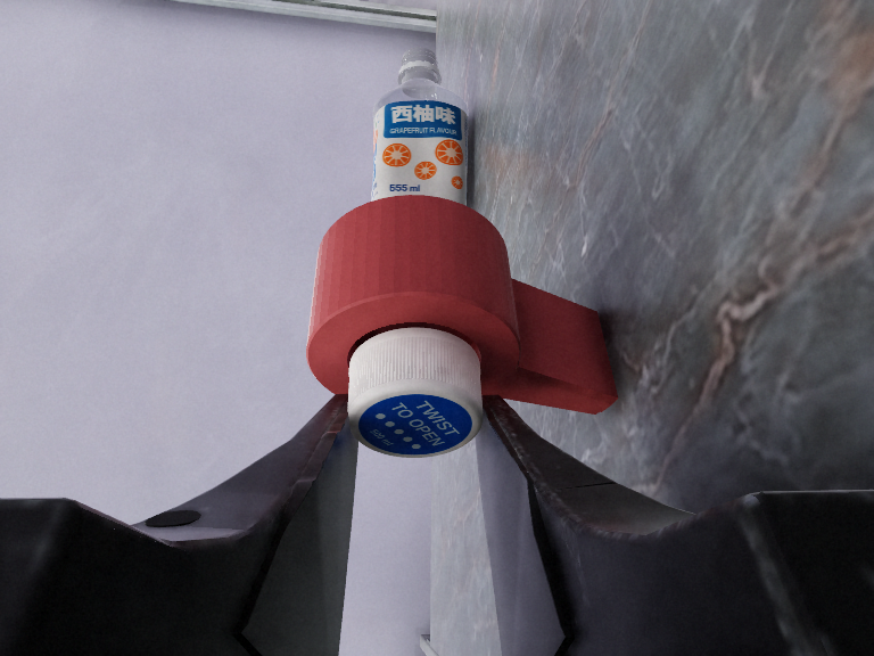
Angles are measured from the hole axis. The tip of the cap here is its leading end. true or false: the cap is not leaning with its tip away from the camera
false
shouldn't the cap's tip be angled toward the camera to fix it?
yes
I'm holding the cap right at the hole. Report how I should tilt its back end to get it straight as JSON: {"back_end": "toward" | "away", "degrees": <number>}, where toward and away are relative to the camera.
{"back_end": "away", "degrees": 4}
